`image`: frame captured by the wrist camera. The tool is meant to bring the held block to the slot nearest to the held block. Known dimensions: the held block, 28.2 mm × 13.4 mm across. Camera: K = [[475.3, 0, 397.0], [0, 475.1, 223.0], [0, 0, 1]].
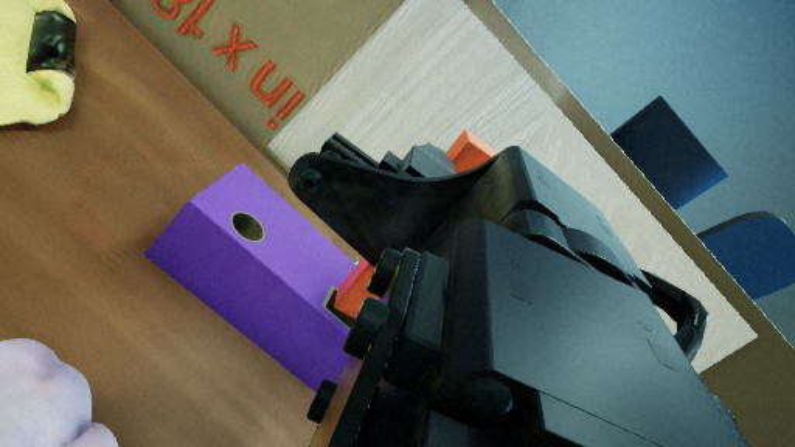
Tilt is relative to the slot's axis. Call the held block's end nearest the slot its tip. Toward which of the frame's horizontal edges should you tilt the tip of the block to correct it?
Toward the top edge
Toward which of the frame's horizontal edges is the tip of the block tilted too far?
Toward the bottom edge
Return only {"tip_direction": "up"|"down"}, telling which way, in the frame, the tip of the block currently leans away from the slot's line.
{"tip_direction": "down"}
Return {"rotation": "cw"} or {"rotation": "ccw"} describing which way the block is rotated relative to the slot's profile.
{"rotation": "ccw"}
